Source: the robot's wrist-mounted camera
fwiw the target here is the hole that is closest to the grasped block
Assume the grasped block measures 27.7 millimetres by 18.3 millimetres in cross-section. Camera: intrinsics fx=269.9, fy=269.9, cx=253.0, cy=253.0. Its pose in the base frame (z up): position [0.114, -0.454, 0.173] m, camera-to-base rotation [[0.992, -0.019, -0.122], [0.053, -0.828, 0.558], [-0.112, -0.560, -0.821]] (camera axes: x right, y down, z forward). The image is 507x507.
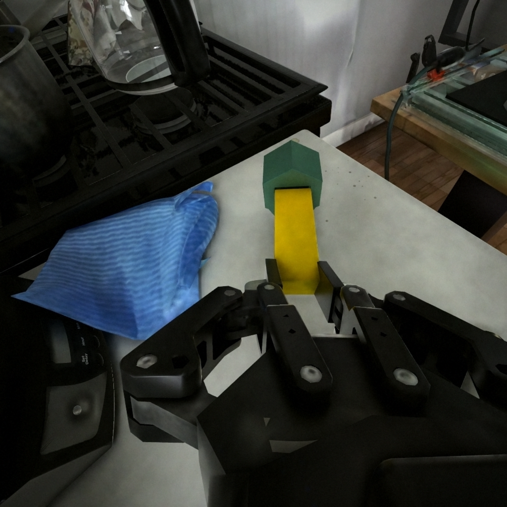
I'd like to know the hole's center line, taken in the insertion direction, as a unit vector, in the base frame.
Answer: [0.00, 1.00, 0.00]
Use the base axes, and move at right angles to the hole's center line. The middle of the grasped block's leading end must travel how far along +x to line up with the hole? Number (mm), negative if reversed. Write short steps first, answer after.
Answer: Move right ≈ -0.2 mm, along [1.00, 0.00, 0.03]
Move farther from the camera ≈ 0.3 mm, along [0.03, 0.00, -1.00]
x: -0.2 × 1.0 + 0.3 × 0.03 = -0.2 mm
Final answer: -0.2
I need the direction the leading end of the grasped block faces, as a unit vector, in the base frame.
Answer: [-0.01, 1.00, -0.05]
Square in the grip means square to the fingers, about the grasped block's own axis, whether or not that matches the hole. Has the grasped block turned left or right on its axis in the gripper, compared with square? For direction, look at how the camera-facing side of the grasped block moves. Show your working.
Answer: Across its leading end, its midline runs from (275, 197) to (310, 196)
Square in the fingers, that would run from (275, 196) to (309, 198)
So it's rolled about 8° left
Final answer: Left
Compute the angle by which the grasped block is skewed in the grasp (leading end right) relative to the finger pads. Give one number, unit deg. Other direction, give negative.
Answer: 3
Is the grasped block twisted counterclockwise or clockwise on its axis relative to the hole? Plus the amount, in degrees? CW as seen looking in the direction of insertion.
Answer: Clockwise, 1°
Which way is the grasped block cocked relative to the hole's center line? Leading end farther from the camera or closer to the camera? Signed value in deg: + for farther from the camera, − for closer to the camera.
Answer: 3
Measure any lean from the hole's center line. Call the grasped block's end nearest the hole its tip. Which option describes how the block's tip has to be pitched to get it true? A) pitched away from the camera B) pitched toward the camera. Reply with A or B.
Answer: B
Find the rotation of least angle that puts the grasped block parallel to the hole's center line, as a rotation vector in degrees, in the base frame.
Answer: [3, 0, 0]
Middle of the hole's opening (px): (292, 195)
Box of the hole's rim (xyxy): [273, 185, 311, 204]
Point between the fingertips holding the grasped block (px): (294, 274)
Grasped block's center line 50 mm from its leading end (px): (294, 246)
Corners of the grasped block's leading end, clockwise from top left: (274, 189), (310, 187), (309, 205), (275, 206)
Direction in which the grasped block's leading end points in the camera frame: [0.05, -0.80, 0.60]
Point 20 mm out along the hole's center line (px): (292, 214)
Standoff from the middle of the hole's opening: 2.0 mm
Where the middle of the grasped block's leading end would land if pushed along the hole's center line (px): (292, 195)
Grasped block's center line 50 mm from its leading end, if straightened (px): (294, 248)
